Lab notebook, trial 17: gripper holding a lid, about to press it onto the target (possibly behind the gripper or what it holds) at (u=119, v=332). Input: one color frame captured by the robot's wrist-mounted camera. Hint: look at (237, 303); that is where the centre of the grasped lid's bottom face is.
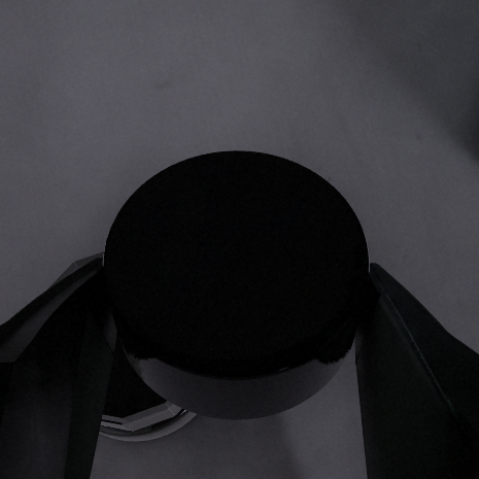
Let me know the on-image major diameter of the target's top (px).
181 px
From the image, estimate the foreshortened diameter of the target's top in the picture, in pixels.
169 px
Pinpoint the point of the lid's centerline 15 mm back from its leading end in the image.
(236, 261)
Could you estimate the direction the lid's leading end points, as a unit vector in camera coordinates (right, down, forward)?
[0.00, 0.56, 0.83]
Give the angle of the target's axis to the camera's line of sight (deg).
15°
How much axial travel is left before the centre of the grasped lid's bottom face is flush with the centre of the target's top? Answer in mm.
Can't tell exactly from nearly end-on: probably 14 to 33 mm. A side view would help.
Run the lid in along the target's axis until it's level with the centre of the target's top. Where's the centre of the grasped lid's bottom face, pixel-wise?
(239, 331)
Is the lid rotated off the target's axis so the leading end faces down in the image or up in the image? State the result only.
down
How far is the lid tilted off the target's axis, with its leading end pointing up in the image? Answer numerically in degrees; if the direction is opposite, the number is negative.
-15
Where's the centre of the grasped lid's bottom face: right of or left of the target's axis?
right
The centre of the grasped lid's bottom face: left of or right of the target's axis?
right
